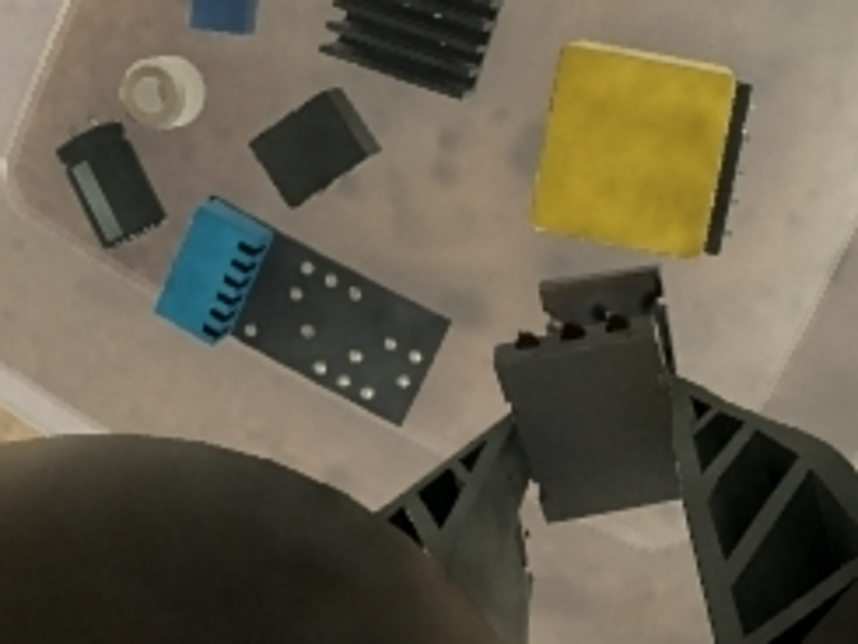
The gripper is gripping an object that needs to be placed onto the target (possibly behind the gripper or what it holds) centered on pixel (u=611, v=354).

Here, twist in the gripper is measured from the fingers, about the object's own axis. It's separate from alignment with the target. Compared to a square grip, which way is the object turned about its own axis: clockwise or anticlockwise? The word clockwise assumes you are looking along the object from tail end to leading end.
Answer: Clockwise

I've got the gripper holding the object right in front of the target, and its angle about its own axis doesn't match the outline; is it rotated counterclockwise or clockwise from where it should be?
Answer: It's rotated 4° counterclockwise from where it should be.

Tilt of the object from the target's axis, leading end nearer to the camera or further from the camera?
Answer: Nearer

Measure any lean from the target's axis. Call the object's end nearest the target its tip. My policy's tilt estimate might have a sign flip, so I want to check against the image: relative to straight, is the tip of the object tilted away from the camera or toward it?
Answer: The tip is tilted toward the camera.

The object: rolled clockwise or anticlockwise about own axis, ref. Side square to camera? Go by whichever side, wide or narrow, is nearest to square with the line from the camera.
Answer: Anticlockwise

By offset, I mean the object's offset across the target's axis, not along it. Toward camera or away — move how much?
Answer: 5.4 mm away from the camera.

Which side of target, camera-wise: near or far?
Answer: Near.

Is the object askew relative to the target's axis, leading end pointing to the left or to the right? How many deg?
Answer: 8° left

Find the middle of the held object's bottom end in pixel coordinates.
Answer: (598, 412)

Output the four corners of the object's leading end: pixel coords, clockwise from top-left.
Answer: (495, 343), (653, 312), (695, 474), (547, 502)

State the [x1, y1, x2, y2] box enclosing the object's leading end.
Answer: [495, 312, 695, 502]

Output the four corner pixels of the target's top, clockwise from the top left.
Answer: (536, 285), (660, 268), (684, 420), (563, 435)

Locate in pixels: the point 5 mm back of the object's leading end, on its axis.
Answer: (598, 435)

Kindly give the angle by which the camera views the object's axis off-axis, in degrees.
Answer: 35

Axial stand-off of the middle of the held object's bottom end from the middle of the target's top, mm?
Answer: 44.7 mm

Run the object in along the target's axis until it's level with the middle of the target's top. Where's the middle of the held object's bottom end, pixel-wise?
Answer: (620, 323)

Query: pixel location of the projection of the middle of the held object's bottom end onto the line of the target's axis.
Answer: (586, 449)
